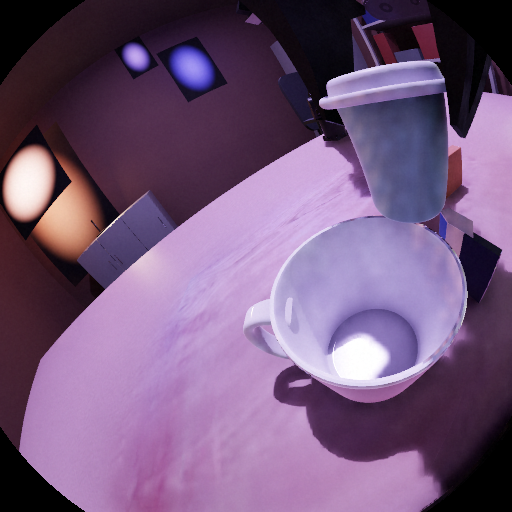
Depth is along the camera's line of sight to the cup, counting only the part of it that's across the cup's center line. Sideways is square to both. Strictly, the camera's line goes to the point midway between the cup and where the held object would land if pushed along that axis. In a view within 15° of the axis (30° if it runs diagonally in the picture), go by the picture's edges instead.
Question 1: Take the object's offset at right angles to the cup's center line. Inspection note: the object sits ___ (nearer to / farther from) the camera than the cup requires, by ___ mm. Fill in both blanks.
Farther from, 11.4 mm
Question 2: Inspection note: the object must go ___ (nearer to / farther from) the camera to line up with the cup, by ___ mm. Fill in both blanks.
Nearer to, 11.4 mm
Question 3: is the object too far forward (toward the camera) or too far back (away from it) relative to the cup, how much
too far back, 11.4 mm
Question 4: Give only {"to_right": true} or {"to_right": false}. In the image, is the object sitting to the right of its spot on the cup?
{"to_right": true}
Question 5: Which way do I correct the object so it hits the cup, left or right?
left
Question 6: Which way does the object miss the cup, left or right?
right
